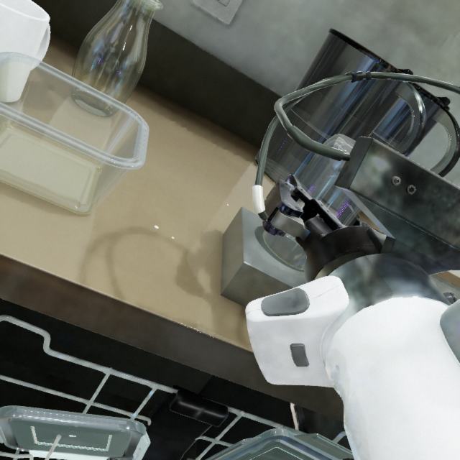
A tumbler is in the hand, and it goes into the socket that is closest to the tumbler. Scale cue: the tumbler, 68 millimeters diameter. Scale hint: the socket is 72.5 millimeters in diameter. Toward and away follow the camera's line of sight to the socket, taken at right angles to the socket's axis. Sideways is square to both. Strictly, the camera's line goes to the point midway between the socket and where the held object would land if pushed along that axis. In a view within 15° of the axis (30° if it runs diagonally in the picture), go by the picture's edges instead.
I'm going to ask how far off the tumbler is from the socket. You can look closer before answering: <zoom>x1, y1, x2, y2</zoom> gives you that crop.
<zoom>240, 170, 380, 310</zoom>
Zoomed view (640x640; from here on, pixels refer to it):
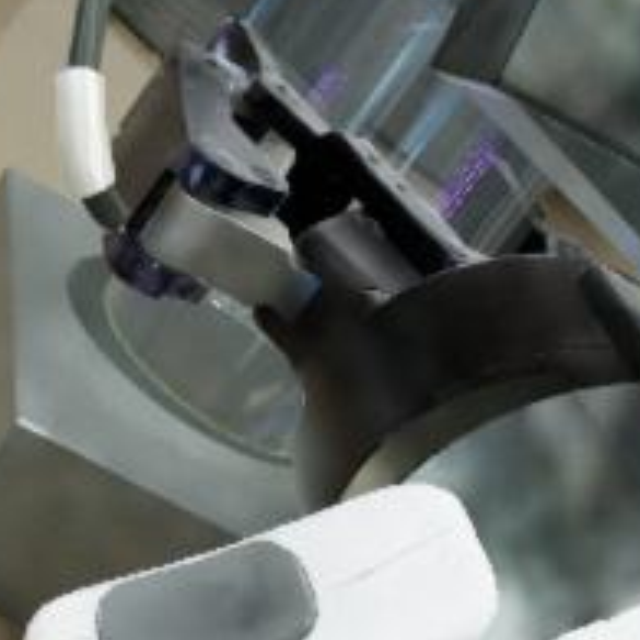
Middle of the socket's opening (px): [199, 357]
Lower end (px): [219, 366]
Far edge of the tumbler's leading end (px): [249, 325]
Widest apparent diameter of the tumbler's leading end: 279 px
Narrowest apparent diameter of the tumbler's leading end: 105 px
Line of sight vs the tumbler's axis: 67.7 degrees
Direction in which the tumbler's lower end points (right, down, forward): [-0.50, 0.76, 0.41]
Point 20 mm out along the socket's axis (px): [248, 291]
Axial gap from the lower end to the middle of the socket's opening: 2 mm
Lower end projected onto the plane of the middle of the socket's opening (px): [214, 373]
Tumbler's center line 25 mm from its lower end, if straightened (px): [282, 282]
